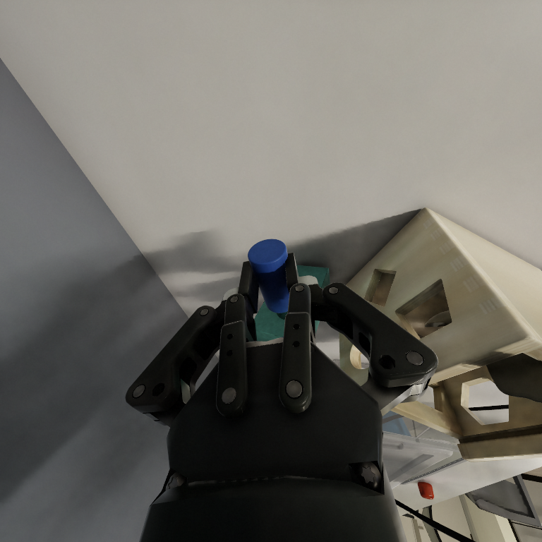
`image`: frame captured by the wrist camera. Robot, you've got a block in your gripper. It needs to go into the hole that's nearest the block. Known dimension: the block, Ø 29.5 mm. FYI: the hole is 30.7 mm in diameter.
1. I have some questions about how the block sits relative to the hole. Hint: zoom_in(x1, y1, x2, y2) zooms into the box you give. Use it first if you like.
zoom_in(230, 240, 370, 380)
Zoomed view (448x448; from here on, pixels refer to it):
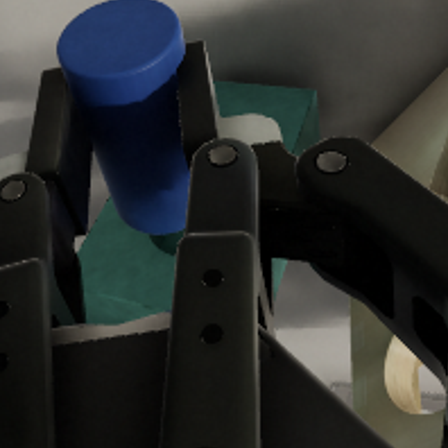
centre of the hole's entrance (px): (194, 218)
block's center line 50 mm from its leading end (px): (126, 65)
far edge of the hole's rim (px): (184, 185)
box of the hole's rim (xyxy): [147, 182, 242, 258]
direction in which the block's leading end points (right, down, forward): [0.21, 0.71, 0.67]
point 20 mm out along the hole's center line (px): (182, 174)
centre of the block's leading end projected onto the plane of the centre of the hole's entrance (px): (178, 241)
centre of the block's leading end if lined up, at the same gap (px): (181, 170)
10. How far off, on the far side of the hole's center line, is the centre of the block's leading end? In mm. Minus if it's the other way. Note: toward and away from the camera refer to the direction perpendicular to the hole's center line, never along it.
-7.0
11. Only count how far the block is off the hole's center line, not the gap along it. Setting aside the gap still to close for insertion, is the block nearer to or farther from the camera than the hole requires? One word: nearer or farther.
nearer
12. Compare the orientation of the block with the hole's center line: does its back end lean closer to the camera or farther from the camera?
closer
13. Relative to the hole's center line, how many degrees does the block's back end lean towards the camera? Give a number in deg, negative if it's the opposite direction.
5
